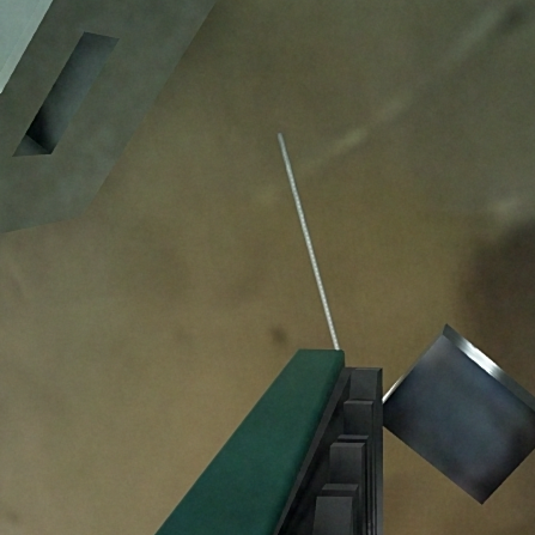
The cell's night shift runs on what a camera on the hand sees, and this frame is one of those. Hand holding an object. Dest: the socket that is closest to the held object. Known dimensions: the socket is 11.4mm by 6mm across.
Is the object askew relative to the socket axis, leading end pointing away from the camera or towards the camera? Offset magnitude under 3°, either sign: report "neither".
neither
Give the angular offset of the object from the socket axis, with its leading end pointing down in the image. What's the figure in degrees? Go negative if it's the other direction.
-0.6
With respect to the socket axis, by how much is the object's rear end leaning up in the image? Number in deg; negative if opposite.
-0.6
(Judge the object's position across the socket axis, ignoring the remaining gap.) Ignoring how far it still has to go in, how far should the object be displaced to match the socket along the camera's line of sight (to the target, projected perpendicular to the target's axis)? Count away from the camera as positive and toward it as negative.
-5.1 mm
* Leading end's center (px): (409, 369)
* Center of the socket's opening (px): (66, 96)
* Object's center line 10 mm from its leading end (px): (493, 438)
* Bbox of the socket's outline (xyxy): [11, 31, 119, 156]
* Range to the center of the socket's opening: 8.3 cm
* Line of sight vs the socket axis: 68.4°
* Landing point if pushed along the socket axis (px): (86, 112)
